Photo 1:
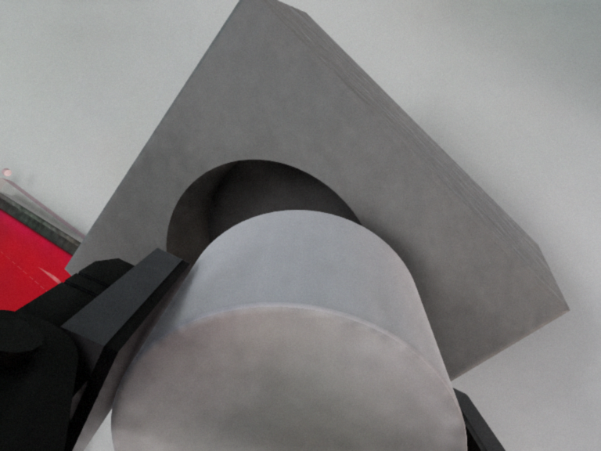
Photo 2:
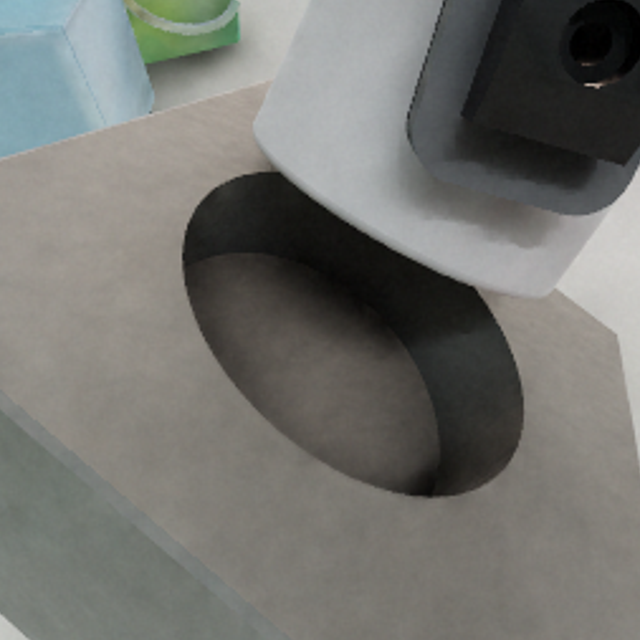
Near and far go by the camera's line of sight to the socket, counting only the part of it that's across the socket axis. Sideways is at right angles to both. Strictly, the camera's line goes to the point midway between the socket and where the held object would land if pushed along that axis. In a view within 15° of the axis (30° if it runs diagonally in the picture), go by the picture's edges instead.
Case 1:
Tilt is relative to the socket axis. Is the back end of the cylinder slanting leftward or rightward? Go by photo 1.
It slants rightward.
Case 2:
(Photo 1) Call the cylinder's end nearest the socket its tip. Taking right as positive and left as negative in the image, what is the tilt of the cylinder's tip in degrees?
-14°
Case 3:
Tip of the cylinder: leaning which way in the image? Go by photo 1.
Left
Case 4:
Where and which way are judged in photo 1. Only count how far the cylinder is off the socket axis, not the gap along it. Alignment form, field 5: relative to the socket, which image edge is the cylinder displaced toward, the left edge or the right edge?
Right edge
